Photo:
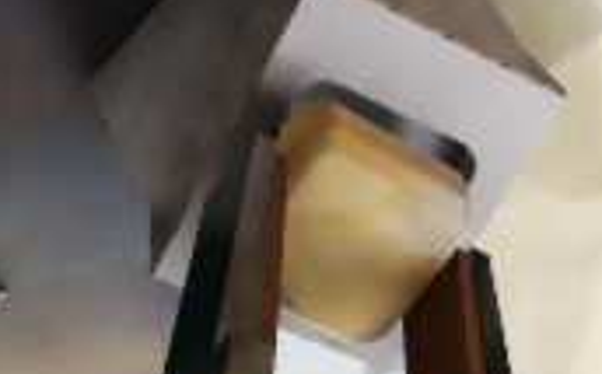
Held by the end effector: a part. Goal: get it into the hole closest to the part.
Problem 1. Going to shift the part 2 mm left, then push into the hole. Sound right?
No. That move goes the wrong way. Swing the part's tail end 2° right, pivoting on its leading end. Twist it 4° counterclockwise, as seen from its tail end. Shift the part 2 mm right. Then guide it straight in.
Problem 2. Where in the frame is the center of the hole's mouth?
(350, 199)
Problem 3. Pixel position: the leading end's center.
(339, 212)
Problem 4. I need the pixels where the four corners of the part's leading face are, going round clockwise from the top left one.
(309, 86), (476, 179), (365, 323), (204, 244)
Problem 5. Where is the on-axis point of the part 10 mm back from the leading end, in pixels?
(346, 242)
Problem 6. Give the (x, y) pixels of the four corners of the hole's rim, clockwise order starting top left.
(310, 70), (488, 155), (385, 314), (214, 243)
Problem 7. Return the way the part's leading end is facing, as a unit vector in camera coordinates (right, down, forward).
[-0.06, -0.50, 0.87]
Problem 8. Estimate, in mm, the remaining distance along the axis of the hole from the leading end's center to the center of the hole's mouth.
3 mm
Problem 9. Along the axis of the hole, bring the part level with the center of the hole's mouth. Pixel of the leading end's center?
(336, 203)
